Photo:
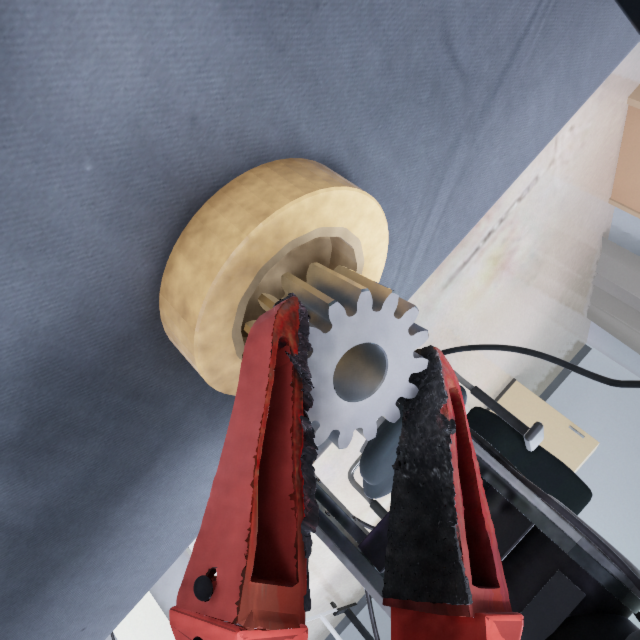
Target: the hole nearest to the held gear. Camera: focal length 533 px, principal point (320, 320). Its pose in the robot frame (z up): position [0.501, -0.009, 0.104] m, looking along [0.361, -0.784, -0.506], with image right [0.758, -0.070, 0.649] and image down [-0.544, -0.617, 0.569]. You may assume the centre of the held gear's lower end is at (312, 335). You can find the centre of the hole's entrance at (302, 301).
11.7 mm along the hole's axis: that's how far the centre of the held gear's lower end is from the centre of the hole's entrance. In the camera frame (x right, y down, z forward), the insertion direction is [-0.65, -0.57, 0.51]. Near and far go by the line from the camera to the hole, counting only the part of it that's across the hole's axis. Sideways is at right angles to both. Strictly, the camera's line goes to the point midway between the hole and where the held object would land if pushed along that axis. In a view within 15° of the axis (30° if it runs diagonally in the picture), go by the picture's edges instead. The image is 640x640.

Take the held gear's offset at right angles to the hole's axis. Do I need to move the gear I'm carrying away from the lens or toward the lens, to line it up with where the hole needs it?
I need to move it away from the lens.
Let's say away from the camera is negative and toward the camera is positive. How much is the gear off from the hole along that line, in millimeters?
+2.5 mm
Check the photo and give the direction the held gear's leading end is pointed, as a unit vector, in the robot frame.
[0.11, -0.40, -0.91]
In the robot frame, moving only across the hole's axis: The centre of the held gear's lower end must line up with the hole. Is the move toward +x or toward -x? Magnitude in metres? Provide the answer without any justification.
+x, 0.0060 m
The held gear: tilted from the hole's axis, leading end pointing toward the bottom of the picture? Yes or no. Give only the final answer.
Yes
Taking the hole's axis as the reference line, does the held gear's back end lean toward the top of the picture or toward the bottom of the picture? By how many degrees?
Up, 3°
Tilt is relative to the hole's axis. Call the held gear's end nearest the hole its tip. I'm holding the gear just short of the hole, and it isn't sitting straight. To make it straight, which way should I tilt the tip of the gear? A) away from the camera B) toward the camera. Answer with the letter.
B
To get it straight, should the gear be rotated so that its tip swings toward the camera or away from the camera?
Toward the camera
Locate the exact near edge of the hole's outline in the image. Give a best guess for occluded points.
(269, 269)
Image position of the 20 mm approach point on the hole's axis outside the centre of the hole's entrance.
(348, 341)
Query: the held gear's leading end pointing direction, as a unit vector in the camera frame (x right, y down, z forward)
[-0.48, -0.33, 0.81]
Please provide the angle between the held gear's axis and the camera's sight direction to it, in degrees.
36°
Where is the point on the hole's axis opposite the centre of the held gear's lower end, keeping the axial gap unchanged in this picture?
(328, 324)
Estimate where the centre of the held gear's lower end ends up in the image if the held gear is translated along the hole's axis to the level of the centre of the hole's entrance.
(286, 312)
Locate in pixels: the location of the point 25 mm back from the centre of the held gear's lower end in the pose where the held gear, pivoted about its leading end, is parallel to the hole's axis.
(375, 392)
